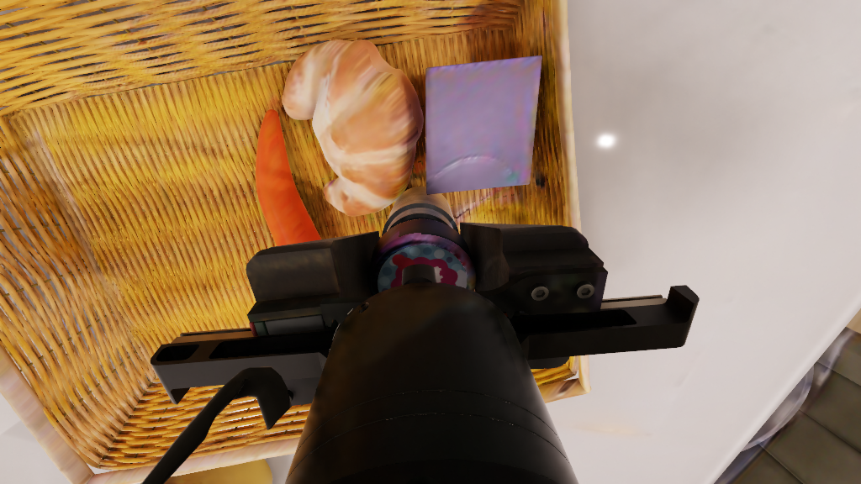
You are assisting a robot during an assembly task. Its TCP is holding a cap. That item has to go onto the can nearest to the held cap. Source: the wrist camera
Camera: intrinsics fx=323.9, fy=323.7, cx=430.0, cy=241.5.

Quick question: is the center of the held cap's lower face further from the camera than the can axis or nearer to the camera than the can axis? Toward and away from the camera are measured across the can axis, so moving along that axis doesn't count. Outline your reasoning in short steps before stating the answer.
Leading end at (421, 264), can at (420, 250)
Gap along the axis ≈ 12.3 mm
Pushed straight on, it lands at (421, 255)
Its miss has a component of 5.5 px further from the camera
Scale that way ≈ 1.77 px/mm
Offset = 5.5 / 1.77 = 3.1 mm
Answer: further
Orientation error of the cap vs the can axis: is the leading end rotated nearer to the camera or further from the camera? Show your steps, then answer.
Leading end at (421, 264)
10 mm back along its center line: (422, 275)
If it were straight, that would be at (421, 273)
The difference has a component of 2.7 px further from the camera
At about 1.96 px/mm, that's 2.7 / 1.96 = 1.4 mm
Its rear end leans asin(1.4 / 10) = 8° that way, so its leading end points nearer to the camera
Answer: nearer
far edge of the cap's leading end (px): (420, 304)
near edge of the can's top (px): (421, 212)
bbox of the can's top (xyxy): [382, 213, 458, 284]
